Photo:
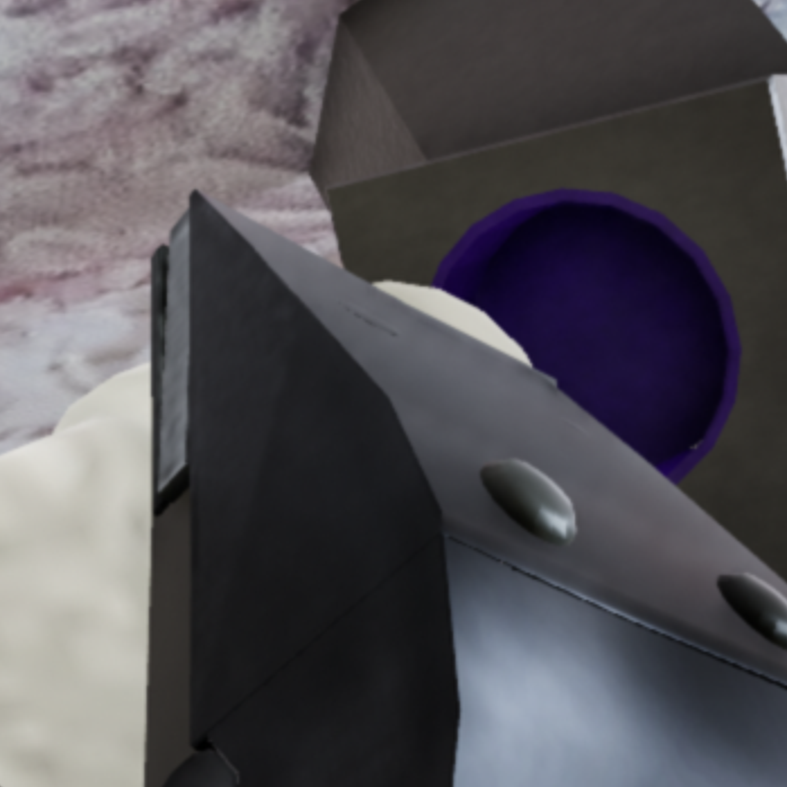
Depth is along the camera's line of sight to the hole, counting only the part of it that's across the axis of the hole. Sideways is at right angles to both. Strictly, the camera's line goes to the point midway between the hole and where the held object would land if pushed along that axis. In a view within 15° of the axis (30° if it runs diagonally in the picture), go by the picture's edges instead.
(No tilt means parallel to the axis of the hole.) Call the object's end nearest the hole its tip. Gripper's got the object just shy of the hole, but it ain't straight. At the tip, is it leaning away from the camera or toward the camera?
Toward
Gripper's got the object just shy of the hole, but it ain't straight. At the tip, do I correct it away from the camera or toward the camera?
Away
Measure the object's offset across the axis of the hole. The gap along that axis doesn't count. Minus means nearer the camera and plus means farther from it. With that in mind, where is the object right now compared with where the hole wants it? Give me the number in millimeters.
+3.6 mm
